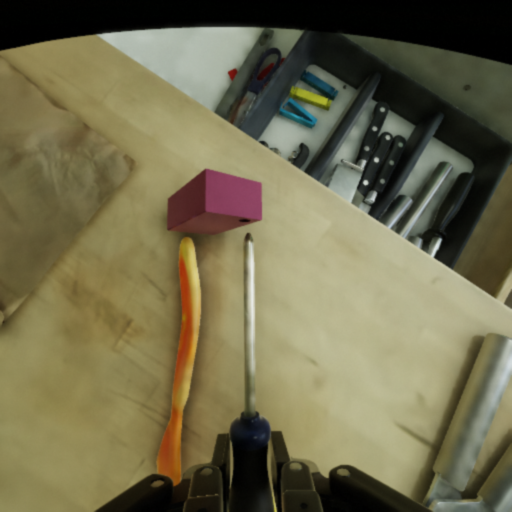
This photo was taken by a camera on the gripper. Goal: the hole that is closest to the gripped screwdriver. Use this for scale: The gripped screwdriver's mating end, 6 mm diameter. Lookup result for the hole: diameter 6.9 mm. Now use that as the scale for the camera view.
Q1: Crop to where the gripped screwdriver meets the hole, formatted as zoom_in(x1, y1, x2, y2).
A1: zoom_in(200, 200, 300, 300)
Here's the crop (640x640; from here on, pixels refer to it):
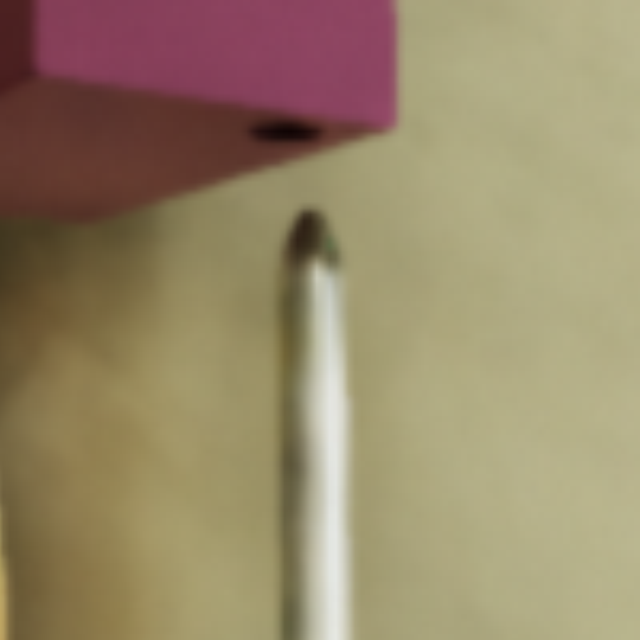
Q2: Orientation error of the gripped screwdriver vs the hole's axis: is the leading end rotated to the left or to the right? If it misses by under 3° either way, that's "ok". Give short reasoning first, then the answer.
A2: Leading end at [310, 210]
30 mm back along its center line: [314, 551]
If it were straight, that would be at [313, 551]
The difference has a component of 1.0 px to the right
At about 11.52 px/mm, that's 1.0 / 11.52 = 0.1 mm
Its back end leans asin(0.1 / 30) = 0° that way
So: ok
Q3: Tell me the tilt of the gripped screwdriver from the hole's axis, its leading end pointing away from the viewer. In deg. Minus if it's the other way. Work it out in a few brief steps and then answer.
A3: If it were straight, the gripped screwdriver would be seen about 80° from end-on
It's seen about 80° from end-on
Its back end leans 80 - 80 = 0°
So: 0
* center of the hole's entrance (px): [285, 132]
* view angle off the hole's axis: 77°
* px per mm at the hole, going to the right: 11.5
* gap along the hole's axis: 6.5 mm
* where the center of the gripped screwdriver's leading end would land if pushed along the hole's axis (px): [309, 138]
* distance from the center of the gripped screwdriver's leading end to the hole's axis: 3.1 mm
